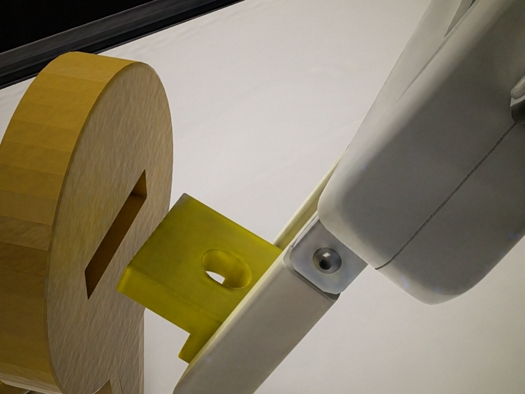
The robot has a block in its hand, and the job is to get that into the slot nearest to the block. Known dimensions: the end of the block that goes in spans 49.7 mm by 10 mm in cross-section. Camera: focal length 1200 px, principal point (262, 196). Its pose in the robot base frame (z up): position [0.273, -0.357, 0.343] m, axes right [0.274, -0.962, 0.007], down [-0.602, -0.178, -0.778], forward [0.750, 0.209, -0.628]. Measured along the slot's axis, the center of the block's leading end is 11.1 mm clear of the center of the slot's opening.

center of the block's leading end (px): (151, 238)
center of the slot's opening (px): (117, 231)
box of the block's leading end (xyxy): [114, 191, 184, 289]
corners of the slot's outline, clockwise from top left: (145, 168), (147, 197), (87, 300), (84, 270)
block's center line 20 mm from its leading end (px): (205, 270)
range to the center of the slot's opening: 38.3 cm
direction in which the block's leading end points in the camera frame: [-0.86, -0.51, 0.03]
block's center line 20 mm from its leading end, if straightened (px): (211, 250)
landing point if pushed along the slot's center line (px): (117, 231)
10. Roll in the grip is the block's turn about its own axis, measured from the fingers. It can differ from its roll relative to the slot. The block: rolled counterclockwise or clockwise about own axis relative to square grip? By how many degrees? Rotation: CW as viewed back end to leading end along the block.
1° counterclockwise
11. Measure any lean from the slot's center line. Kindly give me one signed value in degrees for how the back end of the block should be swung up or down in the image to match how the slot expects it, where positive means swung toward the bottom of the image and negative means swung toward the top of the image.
-19°
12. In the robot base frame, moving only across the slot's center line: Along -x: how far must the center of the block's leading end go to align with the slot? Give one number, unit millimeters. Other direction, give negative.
0.2
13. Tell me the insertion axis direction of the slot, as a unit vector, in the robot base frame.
[0.00, 1.00, 0.00]
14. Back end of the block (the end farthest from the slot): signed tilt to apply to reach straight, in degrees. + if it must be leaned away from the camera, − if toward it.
-11°
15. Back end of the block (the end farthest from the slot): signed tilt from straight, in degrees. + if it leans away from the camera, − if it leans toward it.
11°
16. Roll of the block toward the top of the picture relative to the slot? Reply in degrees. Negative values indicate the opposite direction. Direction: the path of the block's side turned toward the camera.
10
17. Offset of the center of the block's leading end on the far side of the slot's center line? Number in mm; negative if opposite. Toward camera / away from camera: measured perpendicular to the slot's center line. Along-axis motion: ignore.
0.2
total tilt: 22°
